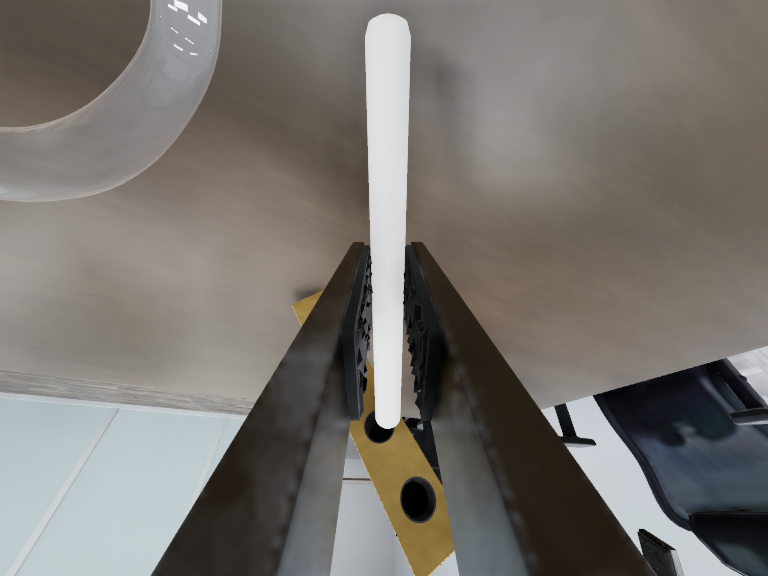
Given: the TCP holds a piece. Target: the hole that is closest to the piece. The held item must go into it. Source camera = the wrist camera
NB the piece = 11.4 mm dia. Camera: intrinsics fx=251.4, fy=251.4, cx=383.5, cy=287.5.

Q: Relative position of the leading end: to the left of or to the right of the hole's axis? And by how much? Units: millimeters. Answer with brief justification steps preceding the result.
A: Leading end at (387, 418), hole at (379, 425)
Gap along the axis ≈ 4.5 mm
Pushed straight in, it lands at (388, 420)
Its miss has a component of 8.6 px to the right
Scale that way ≈ 2.11 px/mm
Offset = 8.6 / 2.11 = 4.1 mm
Answer: 4.1 mm right
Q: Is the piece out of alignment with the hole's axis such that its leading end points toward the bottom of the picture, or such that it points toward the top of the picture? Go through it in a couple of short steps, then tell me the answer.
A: Leading end at (387, 418)
50 mm back along its center line: (387, 328)
If it were straight, that would be at (385, 379)
The difference has a component of 56.2 px toward the top of the picture
At about 2.7 px/mm, that's 56.2 / 2.7 = 20.8 mm
Its tail end leans asin(20.8 / 50) = 25° that way, so its leading end points toward the bottom of the picture
Answer: down
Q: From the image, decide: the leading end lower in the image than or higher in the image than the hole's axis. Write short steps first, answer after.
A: Leading end at (387, 418), hole at (379, 425)
Gap along the axis ≈ 4.5 mm
Pushed straight in, it lands at (388, 420)
Its miss has a component of 5.2 px toward the top of the picture
Scale that way ≈ 2.35 px/mm
Offset = 5.2 / 2.35 = 2.2 mm
Answer: higher
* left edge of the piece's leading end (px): (375, 418)
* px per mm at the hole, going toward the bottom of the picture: 2.4
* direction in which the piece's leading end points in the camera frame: [0.01, 0.90, 0.43]
